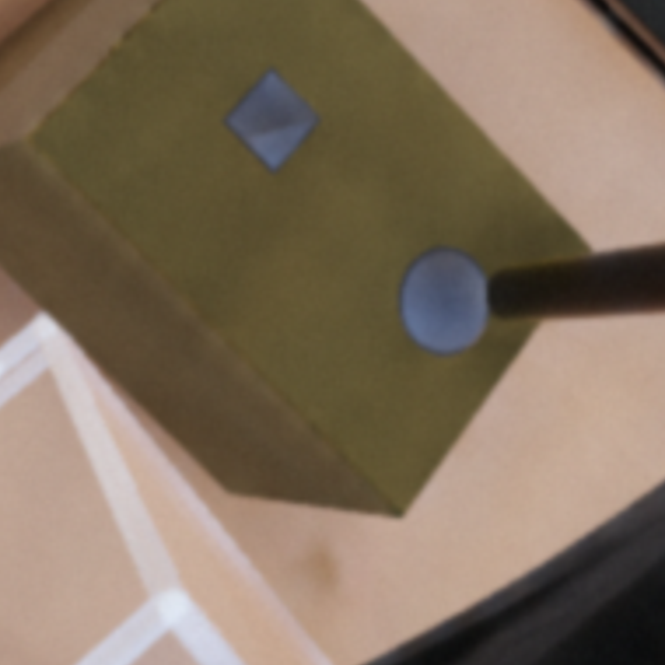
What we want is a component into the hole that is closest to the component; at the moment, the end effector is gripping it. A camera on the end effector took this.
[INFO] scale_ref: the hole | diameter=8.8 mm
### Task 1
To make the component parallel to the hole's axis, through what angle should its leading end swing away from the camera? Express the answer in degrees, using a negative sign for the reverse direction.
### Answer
1
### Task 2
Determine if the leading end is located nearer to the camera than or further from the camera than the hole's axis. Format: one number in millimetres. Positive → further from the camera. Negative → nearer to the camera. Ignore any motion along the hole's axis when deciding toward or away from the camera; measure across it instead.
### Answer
1.7
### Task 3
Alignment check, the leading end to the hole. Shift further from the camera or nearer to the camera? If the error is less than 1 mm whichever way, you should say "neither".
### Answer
Nearer
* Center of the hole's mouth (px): (445, 300)
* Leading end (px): (502, 294)
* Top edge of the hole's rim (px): (443, 251)
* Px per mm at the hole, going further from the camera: 9.6
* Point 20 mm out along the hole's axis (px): (557, 293)
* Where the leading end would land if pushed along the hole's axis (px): (461, 297)
